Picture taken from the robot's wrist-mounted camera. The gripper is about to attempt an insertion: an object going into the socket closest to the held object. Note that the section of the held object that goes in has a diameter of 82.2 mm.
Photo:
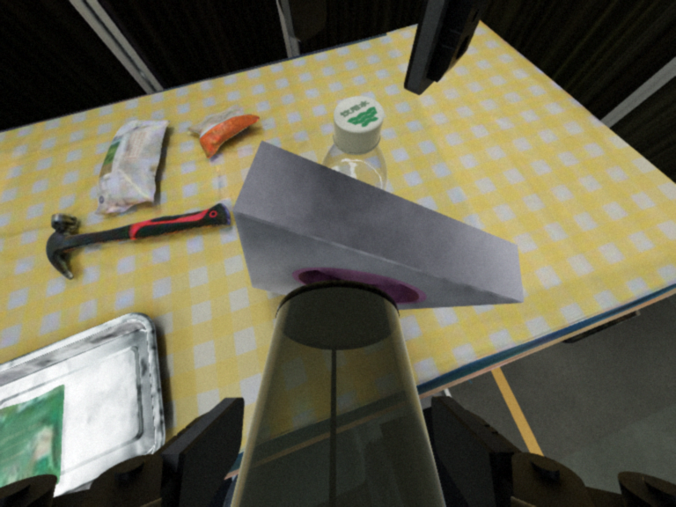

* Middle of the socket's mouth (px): (356, 289)
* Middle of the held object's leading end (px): (337, 318)
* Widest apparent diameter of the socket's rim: 122 px
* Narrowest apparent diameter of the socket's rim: 26 px
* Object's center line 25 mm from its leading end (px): (337, 355)
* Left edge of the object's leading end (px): (277, 316)
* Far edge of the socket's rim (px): (353, 298)
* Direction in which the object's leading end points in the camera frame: [0.00, -0.68, 0.73]
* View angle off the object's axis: 60°
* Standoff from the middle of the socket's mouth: 21.6 mm
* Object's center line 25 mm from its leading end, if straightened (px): (330, 357)
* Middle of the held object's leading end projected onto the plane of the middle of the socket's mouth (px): (343, 287)

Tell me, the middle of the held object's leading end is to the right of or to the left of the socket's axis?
Left

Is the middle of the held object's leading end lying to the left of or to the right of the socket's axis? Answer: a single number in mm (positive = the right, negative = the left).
-9.6

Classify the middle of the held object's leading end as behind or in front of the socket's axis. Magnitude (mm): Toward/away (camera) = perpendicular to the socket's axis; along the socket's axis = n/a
Hard to tell from this view: probably between 7.0 mm in front and 7.0 mm behind. A closer look or another angle would help.

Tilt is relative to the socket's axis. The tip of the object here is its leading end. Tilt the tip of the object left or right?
Right

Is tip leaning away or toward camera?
away
